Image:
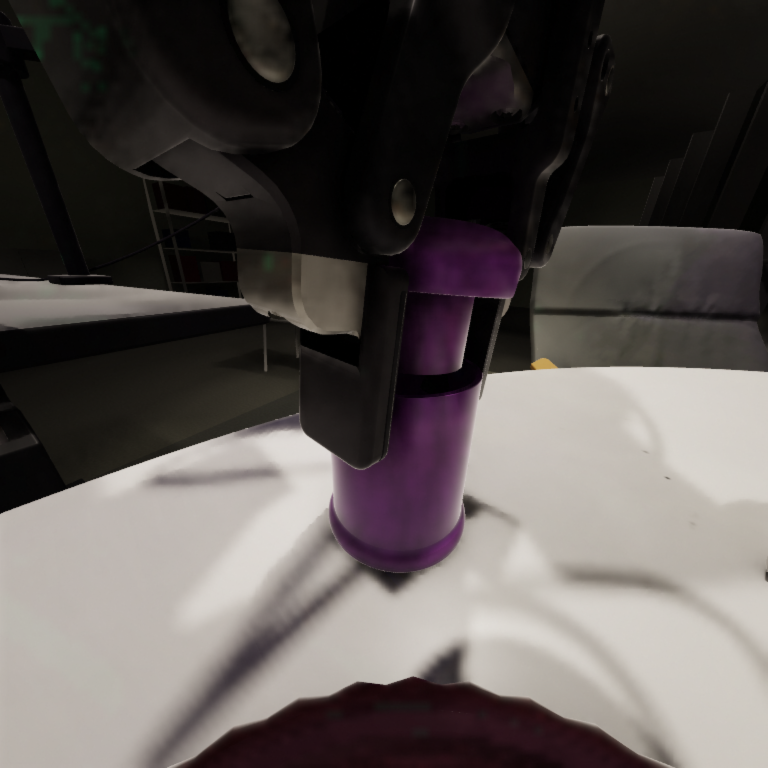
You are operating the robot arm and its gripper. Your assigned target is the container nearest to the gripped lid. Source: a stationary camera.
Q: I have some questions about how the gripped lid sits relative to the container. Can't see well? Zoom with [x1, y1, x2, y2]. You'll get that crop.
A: [260, 220, 510, 470]
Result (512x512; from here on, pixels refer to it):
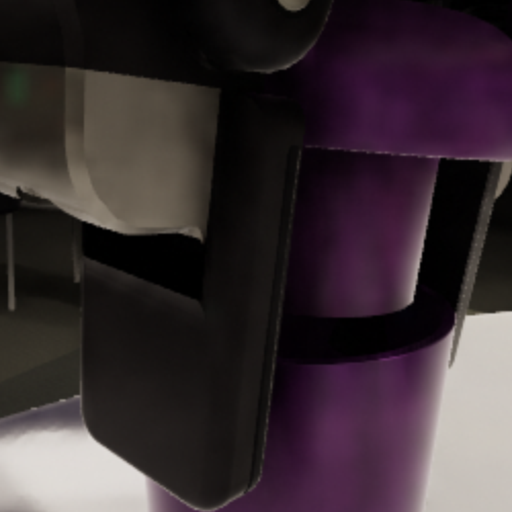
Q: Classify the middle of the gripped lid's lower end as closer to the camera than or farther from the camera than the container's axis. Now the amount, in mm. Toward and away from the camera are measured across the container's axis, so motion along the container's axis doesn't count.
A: Closer, 2 mm
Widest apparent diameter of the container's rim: 296 px
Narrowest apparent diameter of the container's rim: 96 px
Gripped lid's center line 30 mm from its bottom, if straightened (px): [314, 22]
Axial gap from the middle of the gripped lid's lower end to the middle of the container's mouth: 3 mm
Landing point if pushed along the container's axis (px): [299, 303]
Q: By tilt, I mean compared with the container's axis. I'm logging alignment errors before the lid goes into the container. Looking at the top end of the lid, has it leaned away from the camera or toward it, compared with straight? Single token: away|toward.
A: away
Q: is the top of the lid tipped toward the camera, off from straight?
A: no
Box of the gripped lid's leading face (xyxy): [189, 254, 412, 317]
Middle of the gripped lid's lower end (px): [300, 280]
